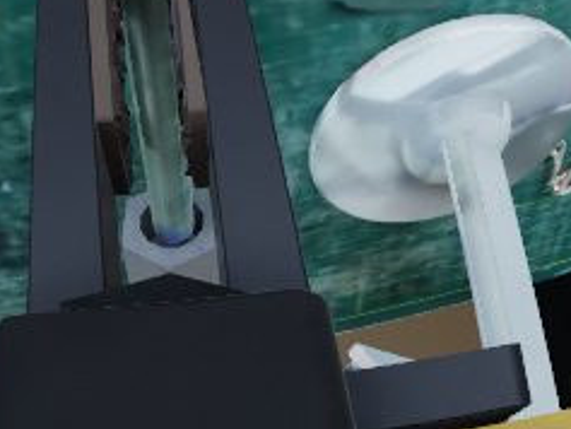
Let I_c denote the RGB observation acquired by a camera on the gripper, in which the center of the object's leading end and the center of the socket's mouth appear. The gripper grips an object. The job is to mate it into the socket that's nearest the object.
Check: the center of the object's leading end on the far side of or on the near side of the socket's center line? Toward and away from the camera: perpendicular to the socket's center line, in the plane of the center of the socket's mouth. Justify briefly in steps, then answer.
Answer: Leading end at (174, 227), socket at (171, 221)
Gap along the axis ≈ 1.2 mm
Pushed straight in, it lands at (174, 229)
Its miss has a component of 8.5 px to the near side
Scale that way ≈ 3.43 px/mm
Offset = 8.5 / 3.43 = 2.5 mm
Answer: Near side
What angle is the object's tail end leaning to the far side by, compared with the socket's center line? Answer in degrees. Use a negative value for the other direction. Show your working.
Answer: If it were straight, the object would be seen about 35° from end-on
It's seen about 24° from end-on
Its tail end leans 35 - 24 = 11° to the near side, so its leading end points to the far side
Answer: -11
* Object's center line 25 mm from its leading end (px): (168, 179)
